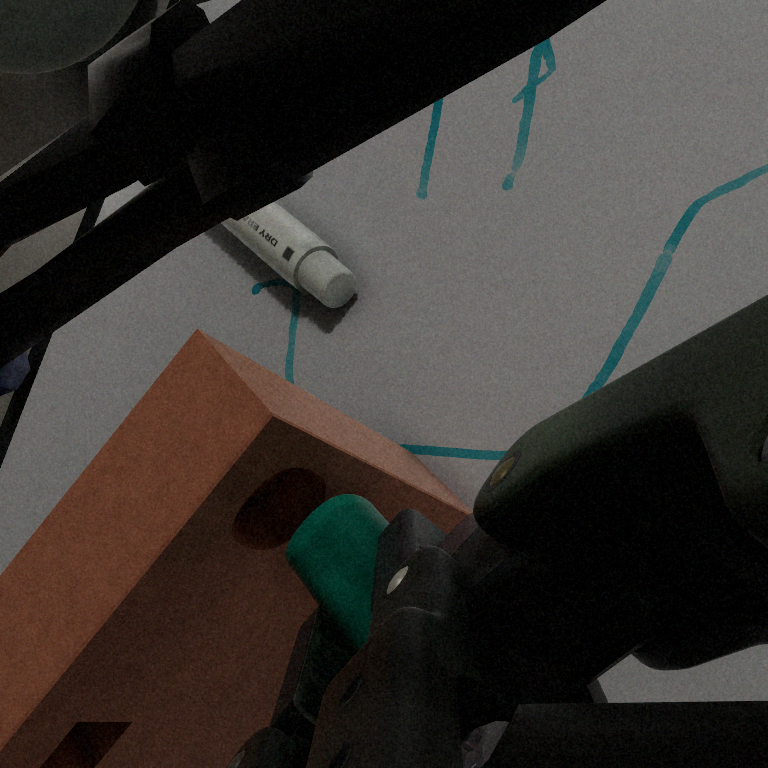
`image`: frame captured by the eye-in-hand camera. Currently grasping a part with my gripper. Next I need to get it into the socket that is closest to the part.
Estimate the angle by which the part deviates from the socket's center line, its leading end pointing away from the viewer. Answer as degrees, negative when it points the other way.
1
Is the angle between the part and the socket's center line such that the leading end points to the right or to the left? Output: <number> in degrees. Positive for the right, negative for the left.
0
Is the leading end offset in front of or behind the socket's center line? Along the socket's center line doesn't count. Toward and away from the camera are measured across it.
Behind
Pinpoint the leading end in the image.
(330, 533)
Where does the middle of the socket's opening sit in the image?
(280, 509)
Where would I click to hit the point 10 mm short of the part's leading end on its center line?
(360, 569)
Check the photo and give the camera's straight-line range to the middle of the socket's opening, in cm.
14.9 cm
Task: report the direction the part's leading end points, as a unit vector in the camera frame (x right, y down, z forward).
[-0.57, -0.53, 0.63]
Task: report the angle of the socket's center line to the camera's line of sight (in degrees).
54 degrees
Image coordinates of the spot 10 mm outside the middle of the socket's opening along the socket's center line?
(308, 544)
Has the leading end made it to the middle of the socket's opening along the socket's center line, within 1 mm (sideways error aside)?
No
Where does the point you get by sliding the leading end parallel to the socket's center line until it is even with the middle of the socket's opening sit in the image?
(306, 503)
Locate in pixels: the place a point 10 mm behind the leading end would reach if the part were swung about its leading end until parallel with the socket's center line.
(360, 569)
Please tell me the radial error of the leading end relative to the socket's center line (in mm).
6 mm
